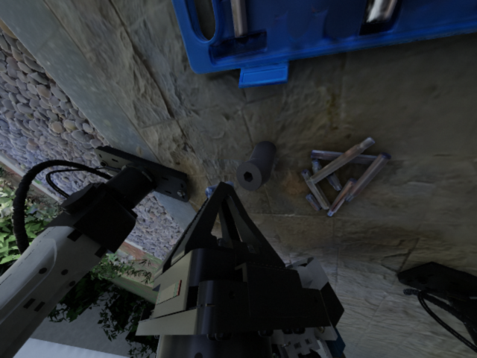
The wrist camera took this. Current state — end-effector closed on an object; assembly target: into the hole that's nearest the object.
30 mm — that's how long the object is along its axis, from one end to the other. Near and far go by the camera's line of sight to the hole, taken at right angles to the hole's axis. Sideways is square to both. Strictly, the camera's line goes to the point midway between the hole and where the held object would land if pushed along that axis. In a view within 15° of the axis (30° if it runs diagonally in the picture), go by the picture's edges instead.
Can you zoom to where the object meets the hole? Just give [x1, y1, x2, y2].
[190, 150, 290, 250]
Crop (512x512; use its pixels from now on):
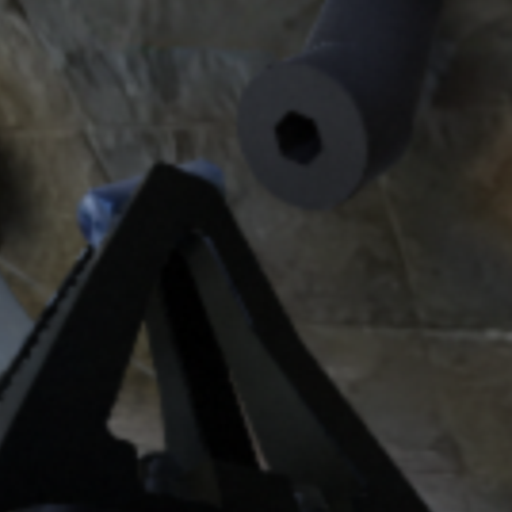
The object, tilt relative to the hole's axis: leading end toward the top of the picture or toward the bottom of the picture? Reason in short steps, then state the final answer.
Leading end at (208, 184)
20 mm back along its center line: (135, 208)
If it were straight, that would be at (140, 222)
The difference has a component of 14.3 px toward the top of the picture
At about 5.5 px/mm, that's 14.3 / 5.5 = 2.6 mm
Its back end leans asin(2.6 / 20) = 7° that way, so its leading end points toward the bottom of the picture
Answer: down
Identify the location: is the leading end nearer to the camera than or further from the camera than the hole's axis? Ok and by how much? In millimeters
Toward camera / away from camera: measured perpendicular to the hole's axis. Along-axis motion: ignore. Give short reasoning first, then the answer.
Leading end at (208, 184), hole at (298, 138)
Gap along the axis ≈ 19.4 mm
Pushed straight in, it lands at (263, 154)
Its miss has a component of 38.0 px further from the camera
Scale that way ≈ 3.64 px/mm
Offset = 38.0 / 3.64 = 10.4 mm
Answer: further, 10.4 mm
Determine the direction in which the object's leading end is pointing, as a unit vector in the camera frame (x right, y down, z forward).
[0.63, -0.18, 0.76]
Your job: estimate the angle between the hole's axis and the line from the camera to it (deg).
38°
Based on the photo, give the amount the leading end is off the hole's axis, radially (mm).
10.4 mm
